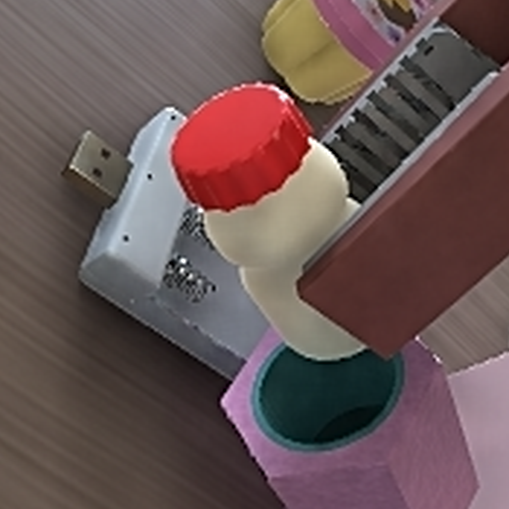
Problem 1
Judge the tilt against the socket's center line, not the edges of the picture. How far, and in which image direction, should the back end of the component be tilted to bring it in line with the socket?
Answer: 5.1° to the right
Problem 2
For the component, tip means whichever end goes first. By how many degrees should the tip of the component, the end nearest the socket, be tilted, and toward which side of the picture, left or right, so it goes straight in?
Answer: 5.1° to the left
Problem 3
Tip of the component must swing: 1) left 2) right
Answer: 1
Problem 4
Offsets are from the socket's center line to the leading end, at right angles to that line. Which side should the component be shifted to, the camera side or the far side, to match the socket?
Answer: The camera side, 10 mm.
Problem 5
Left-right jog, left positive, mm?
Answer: 8 mm
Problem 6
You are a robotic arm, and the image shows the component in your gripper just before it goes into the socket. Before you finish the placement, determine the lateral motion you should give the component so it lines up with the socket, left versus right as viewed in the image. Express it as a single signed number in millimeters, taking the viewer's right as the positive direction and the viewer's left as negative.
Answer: -8 mm
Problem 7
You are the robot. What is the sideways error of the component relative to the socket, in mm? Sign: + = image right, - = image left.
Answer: +8 mm
